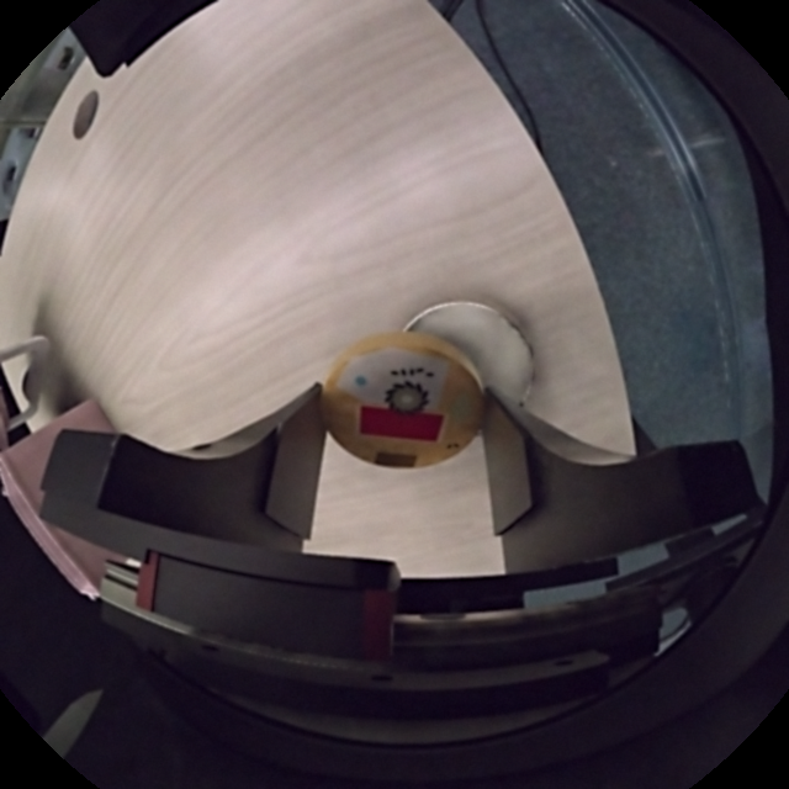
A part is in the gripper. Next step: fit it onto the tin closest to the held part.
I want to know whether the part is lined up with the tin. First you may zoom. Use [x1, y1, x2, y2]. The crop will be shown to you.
[240, 190, 590, 540]
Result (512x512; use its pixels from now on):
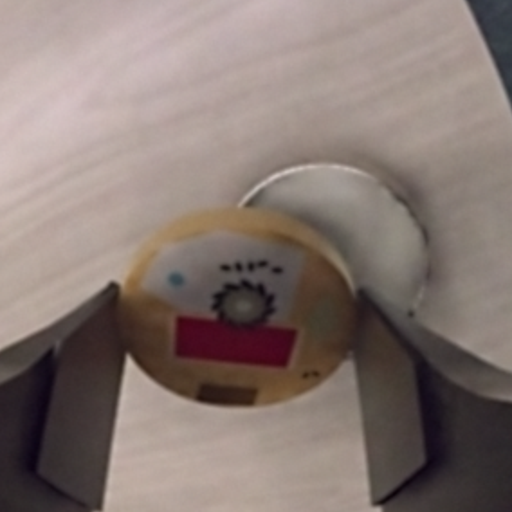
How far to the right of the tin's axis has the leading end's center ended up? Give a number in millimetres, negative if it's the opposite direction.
-22.0
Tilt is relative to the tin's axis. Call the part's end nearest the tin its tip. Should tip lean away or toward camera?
away
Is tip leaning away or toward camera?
toward
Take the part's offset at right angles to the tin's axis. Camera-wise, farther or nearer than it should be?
Farther
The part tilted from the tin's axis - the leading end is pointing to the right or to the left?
Left
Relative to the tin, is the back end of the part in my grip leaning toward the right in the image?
Yes
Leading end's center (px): (237,311)
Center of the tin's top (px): (323,270)
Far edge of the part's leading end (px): (218,387)
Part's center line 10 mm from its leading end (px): (236,334)
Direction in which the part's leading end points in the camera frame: [0.04, -0.62, 0.78]
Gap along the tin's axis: 12.7 mm
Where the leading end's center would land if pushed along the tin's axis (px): (244,294)
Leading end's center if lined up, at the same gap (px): (322,286)
